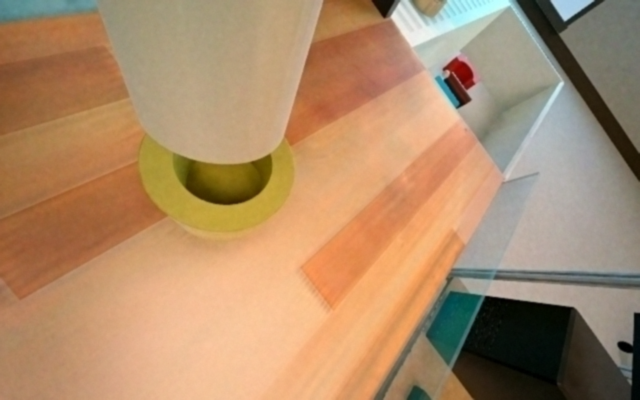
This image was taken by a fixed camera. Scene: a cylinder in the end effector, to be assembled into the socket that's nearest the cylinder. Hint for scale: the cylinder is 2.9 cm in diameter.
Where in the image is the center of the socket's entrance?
(226, 160)

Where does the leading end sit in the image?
(219, 114)

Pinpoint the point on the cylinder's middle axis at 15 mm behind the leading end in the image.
(219, 41)

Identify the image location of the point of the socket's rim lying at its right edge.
(272, 163)

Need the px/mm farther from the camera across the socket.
2.6

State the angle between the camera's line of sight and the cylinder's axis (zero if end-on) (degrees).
51.6 deg

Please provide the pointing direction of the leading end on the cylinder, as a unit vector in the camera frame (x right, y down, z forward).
[-0.35, 0.53, 0.77]

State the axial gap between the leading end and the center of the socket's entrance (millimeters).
31 mm

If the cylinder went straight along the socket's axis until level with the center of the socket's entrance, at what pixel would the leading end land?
(221, 167)

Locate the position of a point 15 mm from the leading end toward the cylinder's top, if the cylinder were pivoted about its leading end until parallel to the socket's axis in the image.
(218, 59)

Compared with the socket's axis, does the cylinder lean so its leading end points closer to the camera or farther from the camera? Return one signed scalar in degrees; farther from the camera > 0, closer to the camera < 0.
-17.4

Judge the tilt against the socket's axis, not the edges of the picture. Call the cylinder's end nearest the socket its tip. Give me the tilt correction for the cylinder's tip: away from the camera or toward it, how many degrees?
Away from the camera, 17.4°

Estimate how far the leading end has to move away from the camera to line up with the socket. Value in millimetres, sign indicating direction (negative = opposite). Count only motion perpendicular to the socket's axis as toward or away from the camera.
3

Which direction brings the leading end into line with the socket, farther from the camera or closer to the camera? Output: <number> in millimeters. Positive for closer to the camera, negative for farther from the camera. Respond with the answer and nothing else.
-3
